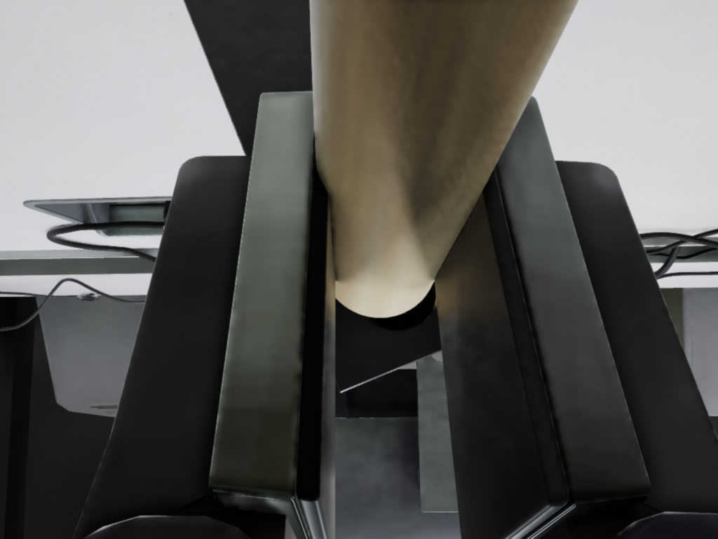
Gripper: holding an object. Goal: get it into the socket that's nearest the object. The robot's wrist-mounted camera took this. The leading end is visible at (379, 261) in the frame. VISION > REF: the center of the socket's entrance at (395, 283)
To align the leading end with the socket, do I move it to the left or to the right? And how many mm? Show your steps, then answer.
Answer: Leading end at (379, 261), socket at (395, 283)
Gap along the axis ≈ 22.9 mm
Pushed straight in, it lands at (386, 277)
Its miss has a component of 9.4 px to the left
Scale that way ≈ 6.0 px/mm
Offset = 9.4 / 6.0 = 1.6 mm
Final answer: 1.6 mm right
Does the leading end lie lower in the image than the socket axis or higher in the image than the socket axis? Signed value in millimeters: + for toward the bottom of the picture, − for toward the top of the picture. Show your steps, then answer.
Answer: Leading end at (379, 261), socket at (395, 283)
Gap along the axis ≈ 22.9 mm
Pushed straight in, it lands at (386, 277)
Its miss has a component of 5.7 px toward the top of the picture
Scale that way ≈ 5.97 px/mm
Offset = 5.7 / 5.97 = 1.0 mm
Final answer: -1.0
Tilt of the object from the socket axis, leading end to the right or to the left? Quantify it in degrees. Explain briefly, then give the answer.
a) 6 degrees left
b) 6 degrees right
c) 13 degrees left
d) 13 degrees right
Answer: Leading end at (379, 261)
30 mm back along its center line: (403, 152)
If it were straight, that would be at (360, 214)
The difference has a component of 42.7 px to the right
At about 12.82 px/mm, that's 42.7 / 12.82 = 3.3 mm
Its tail end leans asin(3.3 / 30) = 6° that way, so its leading end points to the left
Final answer: a
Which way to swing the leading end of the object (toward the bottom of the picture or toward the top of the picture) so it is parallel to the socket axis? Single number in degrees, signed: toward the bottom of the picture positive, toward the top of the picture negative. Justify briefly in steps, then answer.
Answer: Leading end at (379, 261)
30 mm back along its center line: (403, 152)
If it were straight, that would be at (360, 214)
The difference has a component of 63.5 px toward the top of the picture
At about 12.55 px/mm, that's 63.5 / 12.55 = 5.1 mm
Its tail end leans asin(5.1 / 30) = 10° that way, so its leading end points toward the bottom of the picture
Final answer: -10
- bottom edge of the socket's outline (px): (395, 330)
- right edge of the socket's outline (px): (442, 282)
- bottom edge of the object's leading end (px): (380, 317)
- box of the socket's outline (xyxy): [348, 237, 442, 330]
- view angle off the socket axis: 5 degrees
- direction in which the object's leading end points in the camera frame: [-0.03, 0.27, 0.96]
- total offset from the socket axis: 1.8 mm
